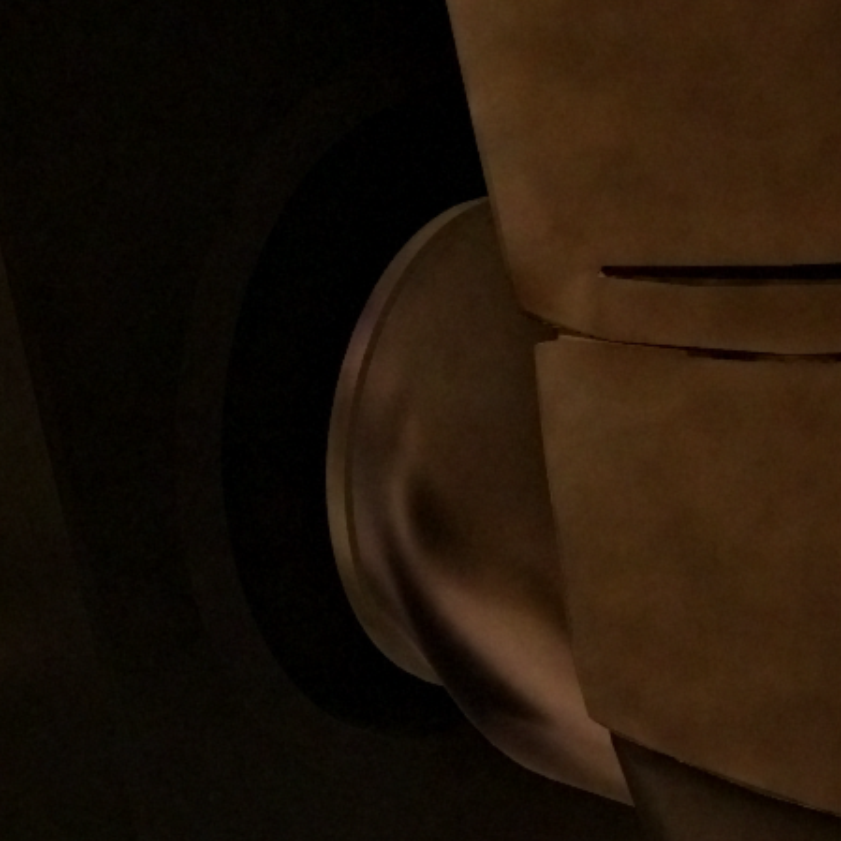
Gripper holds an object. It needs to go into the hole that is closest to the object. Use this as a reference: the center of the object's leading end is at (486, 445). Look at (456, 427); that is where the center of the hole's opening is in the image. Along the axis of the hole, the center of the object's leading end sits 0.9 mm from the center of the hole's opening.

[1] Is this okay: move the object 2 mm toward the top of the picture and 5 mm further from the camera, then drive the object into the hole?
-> Not yet. That move goes the wrong way. Shift the object 2 mm toward the top of the picture and 5 mm nearer to the camera. Then guide it straight in.
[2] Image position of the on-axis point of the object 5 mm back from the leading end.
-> (523, 450)
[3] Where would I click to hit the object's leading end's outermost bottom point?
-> (456, 681)
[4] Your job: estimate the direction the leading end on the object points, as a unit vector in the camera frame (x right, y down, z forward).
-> [-0.69, -0.15, 0.71]
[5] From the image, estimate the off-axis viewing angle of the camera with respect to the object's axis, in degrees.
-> 55°
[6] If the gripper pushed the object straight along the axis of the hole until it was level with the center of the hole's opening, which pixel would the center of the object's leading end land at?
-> (479, 445)
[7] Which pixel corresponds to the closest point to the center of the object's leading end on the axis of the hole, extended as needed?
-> (463, 428)
